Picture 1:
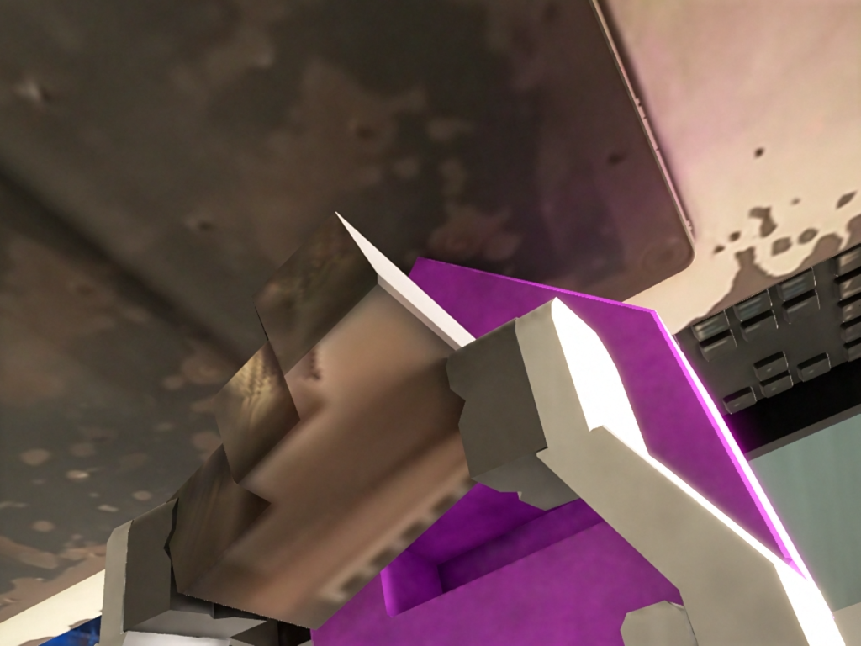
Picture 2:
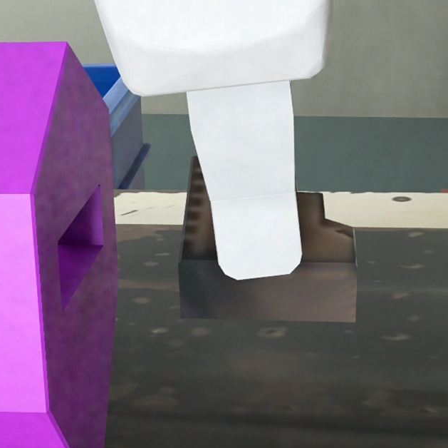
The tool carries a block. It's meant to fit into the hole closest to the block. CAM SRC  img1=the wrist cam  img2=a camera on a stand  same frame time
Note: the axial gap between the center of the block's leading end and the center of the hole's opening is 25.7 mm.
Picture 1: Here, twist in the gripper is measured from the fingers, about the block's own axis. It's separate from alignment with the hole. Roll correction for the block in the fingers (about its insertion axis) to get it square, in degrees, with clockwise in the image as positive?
21°

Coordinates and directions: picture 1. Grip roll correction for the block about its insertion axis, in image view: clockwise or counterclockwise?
clockwise

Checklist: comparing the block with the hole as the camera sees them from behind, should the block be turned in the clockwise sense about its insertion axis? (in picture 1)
Yes

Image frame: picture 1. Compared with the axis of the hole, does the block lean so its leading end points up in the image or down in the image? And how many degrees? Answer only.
up, 2 degrees

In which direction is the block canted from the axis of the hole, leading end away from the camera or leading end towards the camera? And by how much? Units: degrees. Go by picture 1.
towards, 3 degrees

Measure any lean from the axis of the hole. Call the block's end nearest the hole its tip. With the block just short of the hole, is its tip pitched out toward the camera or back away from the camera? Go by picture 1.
Out toward the camera
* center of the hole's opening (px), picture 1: (491, 522)
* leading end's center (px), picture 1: (408, 493)
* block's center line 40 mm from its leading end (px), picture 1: (212, 389)
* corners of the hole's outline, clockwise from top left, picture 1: (374, 534), (597, 423), (633, 507), (387, 619)
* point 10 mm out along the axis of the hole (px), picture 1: (464, 505)
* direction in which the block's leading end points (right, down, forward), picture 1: [0.58, 0.47, 0.67]
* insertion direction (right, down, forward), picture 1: [0.52, 0.48, 0.70]
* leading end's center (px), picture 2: (186, 232)
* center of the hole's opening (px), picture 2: (82, 243)
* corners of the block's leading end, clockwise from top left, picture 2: (191, 154), (193, 207), (180, 318), (177, 261)
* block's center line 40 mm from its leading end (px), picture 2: (350, 232)
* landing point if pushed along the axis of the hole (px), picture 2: (83, 231)
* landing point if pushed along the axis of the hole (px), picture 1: (485, 538)
